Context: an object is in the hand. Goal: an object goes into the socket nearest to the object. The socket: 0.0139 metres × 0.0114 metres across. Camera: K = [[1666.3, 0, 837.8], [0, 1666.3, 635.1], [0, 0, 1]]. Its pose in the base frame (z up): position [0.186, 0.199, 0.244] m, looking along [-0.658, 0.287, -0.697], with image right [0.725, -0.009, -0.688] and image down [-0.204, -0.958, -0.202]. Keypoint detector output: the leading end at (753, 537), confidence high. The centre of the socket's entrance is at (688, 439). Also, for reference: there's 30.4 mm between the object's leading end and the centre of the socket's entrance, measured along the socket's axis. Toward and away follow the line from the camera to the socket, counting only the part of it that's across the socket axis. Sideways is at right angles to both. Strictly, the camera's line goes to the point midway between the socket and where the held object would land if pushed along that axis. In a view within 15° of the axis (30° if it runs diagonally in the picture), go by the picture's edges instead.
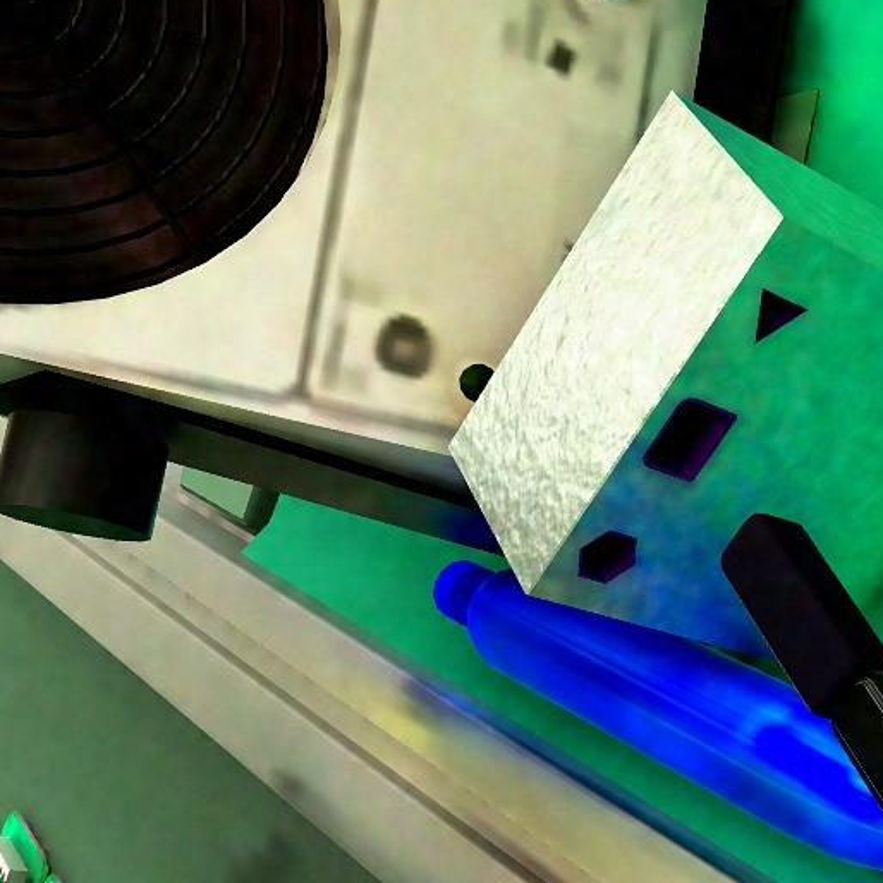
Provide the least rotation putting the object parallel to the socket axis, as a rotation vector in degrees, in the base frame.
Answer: [-1, -1, 2]
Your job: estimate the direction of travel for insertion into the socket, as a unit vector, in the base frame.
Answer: [-0.61, 0.80, 0.00]
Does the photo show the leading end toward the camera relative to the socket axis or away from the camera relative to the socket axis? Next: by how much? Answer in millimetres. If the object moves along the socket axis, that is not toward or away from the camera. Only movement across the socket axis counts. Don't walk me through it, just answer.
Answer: toward, 2.2 mm
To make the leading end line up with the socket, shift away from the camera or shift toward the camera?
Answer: away
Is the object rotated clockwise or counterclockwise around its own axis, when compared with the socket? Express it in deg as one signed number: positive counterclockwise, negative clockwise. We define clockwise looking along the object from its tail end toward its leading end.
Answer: 2.1
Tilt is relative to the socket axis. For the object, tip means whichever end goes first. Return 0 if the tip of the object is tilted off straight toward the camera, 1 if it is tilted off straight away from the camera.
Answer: 0
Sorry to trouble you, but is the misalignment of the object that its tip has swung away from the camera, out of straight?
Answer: No
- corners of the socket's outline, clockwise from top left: (685, 398), (734, 418), (691, 478), (642, 461)
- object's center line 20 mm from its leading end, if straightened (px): (806, 615)
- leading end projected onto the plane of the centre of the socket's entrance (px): (681, 433)
